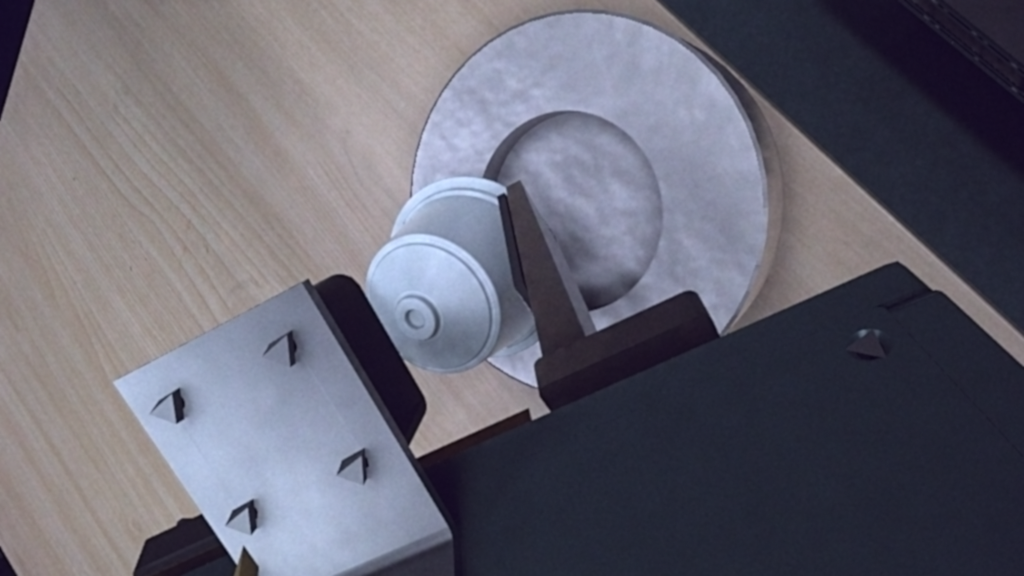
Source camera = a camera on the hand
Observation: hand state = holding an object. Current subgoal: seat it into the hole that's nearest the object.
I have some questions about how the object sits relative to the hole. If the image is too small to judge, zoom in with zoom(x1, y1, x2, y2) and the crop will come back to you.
zoom(270, 0, 780, 510)
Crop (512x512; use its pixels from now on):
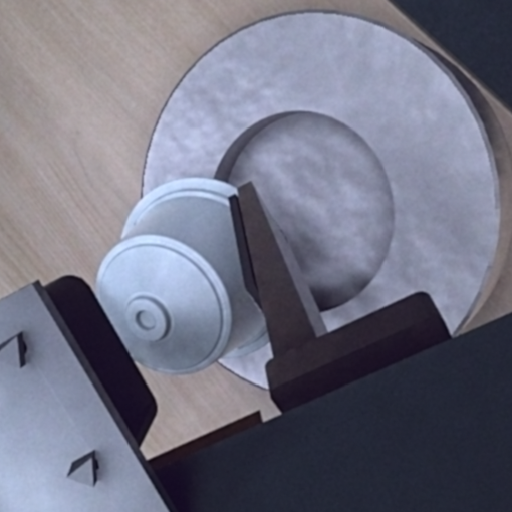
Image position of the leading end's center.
[206, 270]
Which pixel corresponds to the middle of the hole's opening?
[294, 215]
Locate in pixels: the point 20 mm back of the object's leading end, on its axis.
[175, 296]
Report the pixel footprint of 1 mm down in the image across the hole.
3.4
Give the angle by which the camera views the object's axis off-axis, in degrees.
32
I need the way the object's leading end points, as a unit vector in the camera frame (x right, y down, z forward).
[0.36, -0.36, 0.86]
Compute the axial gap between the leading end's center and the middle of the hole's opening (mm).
20.4
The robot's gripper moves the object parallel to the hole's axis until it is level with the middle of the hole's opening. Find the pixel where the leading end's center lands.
[241, 260]
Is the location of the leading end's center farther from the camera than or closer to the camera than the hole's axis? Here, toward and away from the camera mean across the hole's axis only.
Farther
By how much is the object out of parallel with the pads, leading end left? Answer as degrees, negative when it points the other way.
-18
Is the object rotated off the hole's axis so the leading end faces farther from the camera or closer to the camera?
Farther
